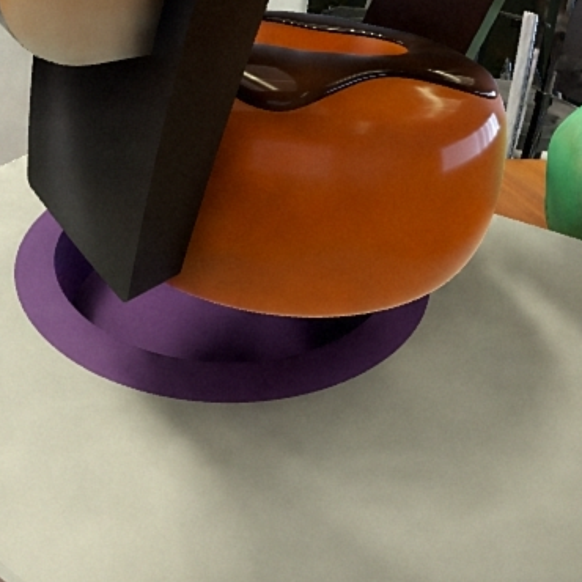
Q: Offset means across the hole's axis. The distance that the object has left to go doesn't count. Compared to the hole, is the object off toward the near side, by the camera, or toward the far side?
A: Toward the near side, 8.5 mm.
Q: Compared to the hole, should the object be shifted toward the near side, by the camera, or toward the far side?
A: Toward the far side, 8.5 mm.
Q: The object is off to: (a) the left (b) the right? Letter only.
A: b
